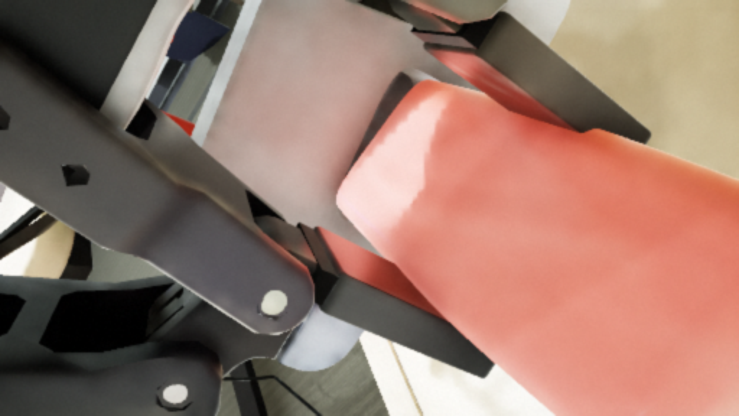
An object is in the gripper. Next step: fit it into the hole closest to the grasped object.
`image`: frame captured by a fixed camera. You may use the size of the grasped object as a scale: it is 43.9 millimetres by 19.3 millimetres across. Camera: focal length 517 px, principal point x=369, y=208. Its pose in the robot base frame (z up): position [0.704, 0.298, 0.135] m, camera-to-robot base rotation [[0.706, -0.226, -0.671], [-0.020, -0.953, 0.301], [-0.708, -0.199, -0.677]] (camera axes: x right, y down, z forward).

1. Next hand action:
Turn the object 12° counterclockwise, as seen from its rear end. Then slide it straight in.
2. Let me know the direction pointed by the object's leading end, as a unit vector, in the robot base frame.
[-0.76, 0.58, -0.31]
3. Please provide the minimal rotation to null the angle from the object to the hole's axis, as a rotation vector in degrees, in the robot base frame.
[0, 0, -1]
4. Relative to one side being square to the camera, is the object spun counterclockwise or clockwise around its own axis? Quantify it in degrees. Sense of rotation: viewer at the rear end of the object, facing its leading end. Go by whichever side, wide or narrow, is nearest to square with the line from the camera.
clockwise, 6°
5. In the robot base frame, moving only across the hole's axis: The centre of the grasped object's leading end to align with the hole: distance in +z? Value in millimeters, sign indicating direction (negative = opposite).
-0.1
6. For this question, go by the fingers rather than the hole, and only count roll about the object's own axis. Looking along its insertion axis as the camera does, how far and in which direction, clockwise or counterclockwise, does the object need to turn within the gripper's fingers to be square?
It needs to turn 6° counterclockwise in the fingers.
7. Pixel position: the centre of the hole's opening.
x=395, y=153
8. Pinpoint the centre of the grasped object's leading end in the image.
x=399, y=155
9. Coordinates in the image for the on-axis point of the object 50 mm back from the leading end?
x=497, y=213
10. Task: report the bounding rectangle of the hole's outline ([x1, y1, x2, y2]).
[335, 70, 454, 231]
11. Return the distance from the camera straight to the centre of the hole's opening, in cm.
14.8 cm
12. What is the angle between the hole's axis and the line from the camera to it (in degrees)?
26°
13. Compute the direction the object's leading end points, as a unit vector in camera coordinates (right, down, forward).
[-0.33, -0.32, 0.89]
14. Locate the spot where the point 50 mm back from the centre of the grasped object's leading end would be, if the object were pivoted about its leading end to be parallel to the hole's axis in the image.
x=495, y=217
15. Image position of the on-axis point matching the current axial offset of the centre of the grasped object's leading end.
x=399, y=156
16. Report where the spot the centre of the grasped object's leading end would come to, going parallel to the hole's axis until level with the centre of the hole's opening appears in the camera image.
x=395, y=153
